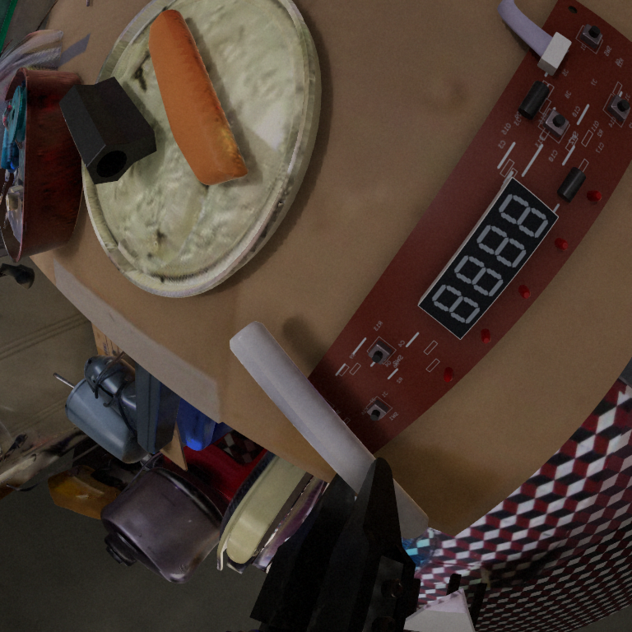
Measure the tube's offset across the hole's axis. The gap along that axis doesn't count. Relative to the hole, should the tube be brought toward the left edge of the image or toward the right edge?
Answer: It should be brought toward the left edge.

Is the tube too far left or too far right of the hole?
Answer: right

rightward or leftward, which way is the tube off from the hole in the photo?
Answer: rightward

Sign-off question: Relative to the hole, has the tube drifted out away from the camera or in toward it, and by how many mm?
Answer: In toward the camera, 5 mm

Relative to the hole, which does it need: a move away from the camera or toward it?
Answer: away
